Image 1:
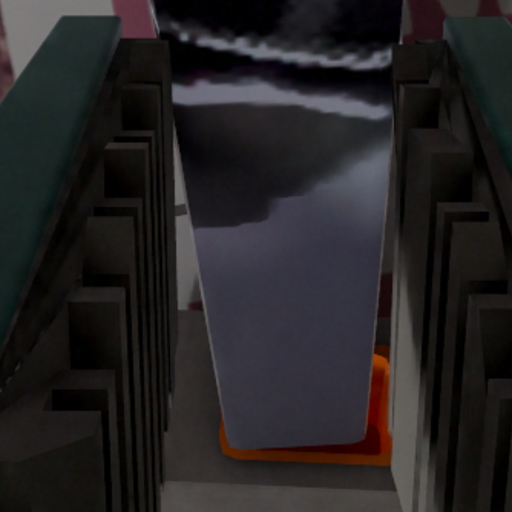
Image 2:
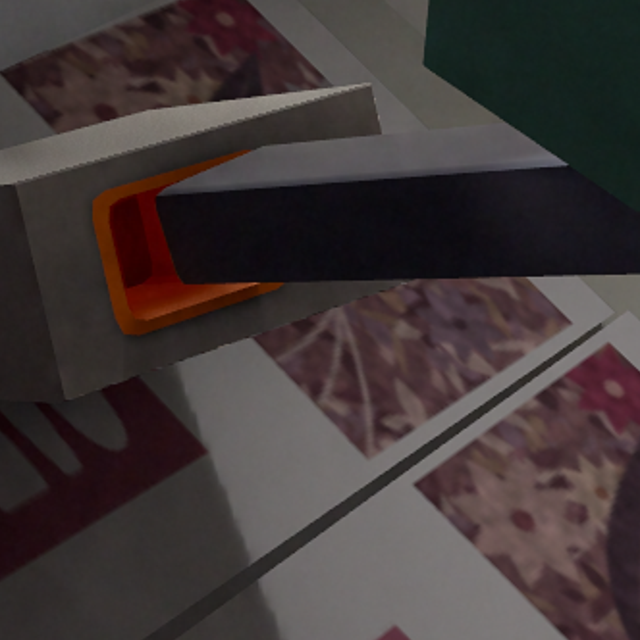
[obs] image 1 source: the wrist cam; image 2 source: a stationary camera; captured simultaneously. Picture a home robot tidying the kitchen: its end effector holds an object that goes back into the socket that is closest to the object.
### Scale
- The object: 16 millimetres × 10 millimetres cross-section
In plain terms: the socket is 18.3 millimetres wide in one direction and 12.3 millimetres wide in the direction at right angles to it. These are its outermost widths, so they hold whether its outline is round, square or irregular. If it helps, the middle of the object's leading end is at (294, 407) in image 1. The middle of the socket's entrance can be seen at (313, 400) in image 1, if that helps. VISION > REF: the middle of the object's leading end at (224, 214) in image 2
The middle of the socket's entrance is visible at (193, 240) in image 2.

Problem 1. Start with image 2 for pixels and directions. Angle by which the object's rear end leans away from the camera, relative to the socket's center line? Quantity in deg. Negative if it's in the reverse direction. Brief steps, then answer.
Leading end at (224, 214)
50 mm back along its center line: (573, 193)
If it were straight, that would be at (568, 194)
The difference has a component of 5.2 px away from the camera
At about 8.86 px/mm, that's 5.2 / 8.86 = 0.6 mm
Its rear end leans asin(0.6 / 50) = 1° that way, so its leading end points towards the camera
=> 1
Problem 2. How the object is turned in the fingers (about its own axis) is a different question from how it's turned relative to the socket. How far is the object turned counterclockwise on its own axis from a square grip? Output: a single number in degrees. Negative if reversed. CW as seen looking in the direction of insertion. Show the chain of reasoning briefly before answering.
Across its leading end, its midline runs from (209, 167) to (238, 261)
Square in the fingers, that would run from (211, 166) to (236, 262)
So it's rolled about 3° counterclockwise
=> 3
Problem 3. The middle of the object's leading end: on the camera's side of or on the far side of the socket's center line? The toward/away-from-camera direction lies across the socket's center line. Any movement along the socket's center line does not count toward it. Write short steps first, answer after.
Image 2: leading end at (224, 214), socket at (193, 240)
Image 1: leading end at (294, 407), socket at (313, 400)
Let g be the gap along the axis, d the offset away from image 2's camera, and s the offset downward in image 2
s ≈ -2.5 mm
In image 2 it looks 3.1 mm out along the axis: 0.56 g + 0.83 d + 0.01 s = 3.1
In image 1 it looks -2.2 mm across the axis (right is positive): -0.98 d + 0.21 s = -2.2
Solving: g = 3.0 mm, d = 1.7 mm
=> far side
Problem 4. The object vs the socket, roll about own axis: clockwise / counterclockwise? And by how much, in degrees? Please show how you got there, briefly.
Across its leading end, its midline runs from (209, 167) to (238, 261)
Matched to the socket, that would run from (213, 165) to (234, 263)
So it's rolled about 5° counterclockwise
=> 5° counterclockwise
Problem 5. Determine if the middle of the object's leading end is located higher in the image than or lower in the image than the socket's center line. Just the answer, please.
higher
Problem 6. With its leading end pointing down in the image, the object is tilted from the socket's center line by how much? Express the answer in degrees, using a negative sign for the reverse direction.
0
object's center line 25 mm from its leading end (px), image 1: (290, 312)
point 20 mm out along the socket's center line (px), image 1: (315, 328)
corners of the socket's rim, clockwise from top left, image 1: (239, 348), (390, 354), (392, 455), (233, 448)
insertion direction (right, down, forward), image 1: [0.04, 0.60, 0.80]
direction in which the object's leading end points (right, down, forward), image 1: [0.05, 0.60, 0.80]
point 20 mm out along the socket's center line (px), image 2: (313, 235)
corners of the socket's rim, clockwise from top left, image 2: (104, 203), (252, 159), (278, 276), (132, 325)
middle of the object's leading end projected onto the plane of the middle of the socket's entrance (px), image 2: (206, 215)
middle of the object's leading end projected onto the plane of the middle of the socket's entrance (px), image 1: (294, 416)
